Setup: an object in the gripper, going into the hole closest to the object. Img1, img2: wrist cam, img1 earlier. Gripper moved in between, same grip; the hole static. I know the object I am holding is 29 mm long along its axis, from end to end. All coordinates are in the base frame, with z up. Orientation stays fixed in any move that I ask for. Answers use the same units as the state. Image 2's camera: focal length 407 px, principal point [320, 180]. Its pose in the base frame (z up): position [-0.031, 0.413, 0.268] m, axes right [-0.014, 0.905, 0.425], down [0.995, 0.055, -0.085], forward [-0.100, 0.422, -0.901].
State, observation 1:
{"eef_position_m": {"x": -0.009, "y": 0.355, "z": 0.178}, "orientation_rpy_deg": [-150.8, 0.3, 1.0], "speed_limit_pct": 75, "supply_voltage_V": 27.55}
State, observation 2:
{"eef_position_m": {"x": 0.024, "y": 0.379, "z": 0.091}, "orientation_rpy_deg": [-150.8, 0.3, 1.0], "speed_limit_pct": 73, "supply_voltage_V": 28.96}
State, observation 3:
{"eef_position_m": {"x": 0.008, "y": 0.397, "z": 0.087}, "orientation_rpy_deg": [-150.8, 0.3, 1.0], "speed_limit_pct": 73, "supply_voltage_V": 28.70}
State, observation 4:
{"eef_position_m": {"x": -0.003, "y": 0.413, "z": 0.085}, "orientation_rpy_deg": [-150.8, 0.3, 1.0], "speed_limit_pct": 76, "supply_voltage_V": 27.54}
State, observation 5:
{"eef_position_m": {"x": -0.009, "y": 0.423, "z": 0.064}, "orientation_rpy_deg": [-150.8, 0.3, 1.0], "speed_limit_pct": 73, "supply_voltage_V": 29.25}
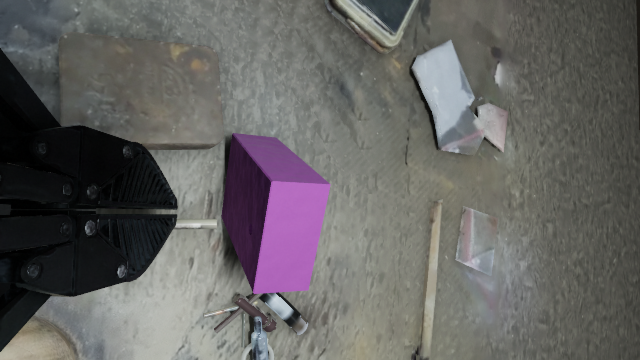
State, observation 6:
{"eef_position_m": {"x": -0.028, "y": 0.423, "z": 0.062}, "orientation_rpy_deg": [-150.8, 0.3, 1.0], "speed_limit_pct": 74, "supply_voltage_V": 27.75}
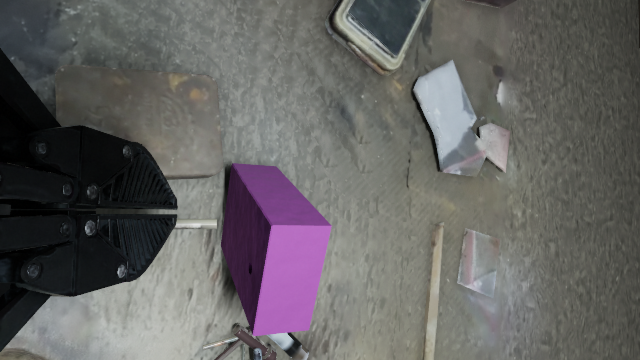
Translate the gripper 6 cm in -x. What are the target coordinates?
{"x": -0.088, "y": 0.423, "z": 0.062}
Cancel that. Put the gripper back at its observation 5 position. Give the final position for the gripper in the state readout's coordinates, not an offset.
{"x": -0.009, "y": 0.423, "z": 0.064}
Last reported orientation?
[-150.8, 0.3, 1.0]
